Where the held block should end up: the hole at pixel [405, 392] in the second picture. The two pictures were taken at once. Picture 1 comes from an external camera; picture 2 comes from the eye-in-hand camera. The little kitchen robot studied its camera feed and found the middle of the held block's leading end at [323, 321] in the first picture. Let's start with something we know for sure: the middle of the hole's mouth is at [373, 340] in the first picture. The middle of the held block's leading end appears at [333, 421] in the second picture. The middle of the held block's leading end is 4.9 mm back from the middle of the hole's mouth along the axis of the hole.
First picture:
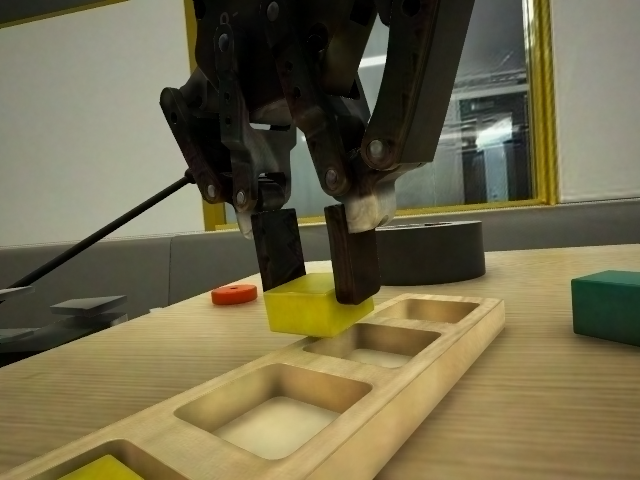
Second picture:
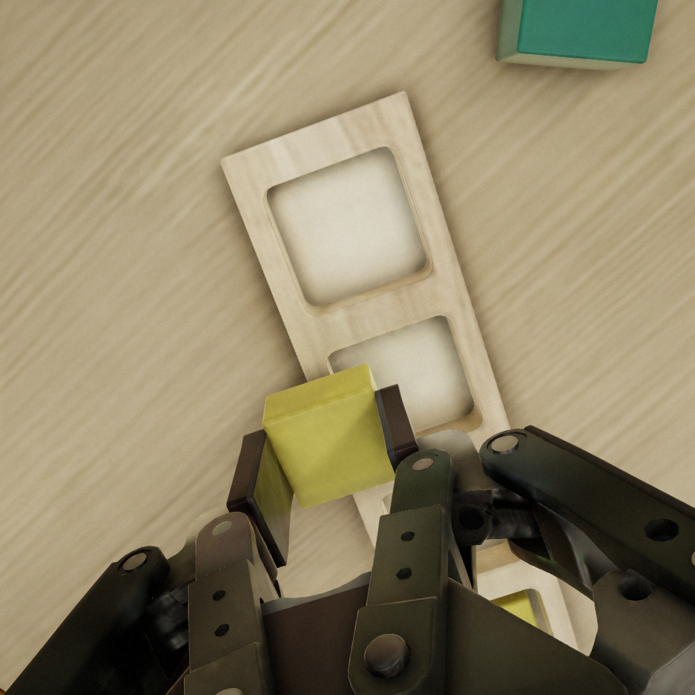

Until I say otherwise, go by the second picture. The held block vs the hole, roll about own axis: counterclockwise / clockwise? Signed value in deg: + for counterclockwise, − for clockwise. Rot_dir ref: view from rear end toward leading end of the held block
0

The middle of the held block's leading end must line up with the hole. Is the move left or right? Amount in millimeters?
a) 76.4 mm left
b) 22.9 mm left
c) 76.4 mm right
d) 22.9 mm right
d

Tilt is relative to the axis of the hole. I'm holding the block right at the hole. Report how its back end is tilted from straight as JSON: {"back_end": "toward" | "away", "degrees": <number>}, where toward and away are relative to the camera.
{"back_end": "away", "degrees": 6}

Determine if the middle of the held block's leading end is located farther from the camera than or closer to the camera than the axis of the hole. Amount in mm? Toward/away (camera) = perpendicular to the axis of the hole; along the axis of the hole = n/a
Farther, 3.5 mm
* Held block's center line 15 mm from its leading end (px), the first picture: [316, 285]
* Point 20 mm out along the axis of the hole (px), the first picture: [369, 287]
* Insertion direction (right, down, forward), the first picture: [0.08, 1.00, 0.05]
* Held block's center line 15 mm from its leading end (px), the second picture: [334, 448]
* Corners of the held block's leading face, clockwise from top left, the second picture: [264, 395], [367, 360], [400, 447], [302, 478]
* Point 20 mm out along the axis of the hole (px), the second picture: [414, 418]
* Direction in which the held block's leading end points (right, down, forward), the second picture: [-0.04, -0.41, 0.91]
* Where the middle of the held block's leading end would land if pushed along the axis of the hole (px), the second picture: [333, 415]
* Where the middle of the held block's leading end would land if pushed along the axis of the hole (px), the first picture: [324, 333]

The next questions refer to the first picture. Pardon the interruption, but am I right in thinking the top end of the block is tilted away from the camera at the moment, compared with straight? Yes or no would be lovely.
No

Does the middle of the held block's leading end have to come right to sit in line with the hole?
Yes

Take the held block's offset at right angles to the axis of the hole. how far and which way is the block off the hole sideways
18.6 mm left

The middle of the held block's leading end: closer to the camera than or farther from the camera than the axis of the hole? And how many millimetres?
Farther, 13.8 mm

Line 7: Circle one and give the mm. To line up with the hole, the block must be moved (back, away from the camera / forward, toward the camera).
Forward, toward the camera, 13.8 mm
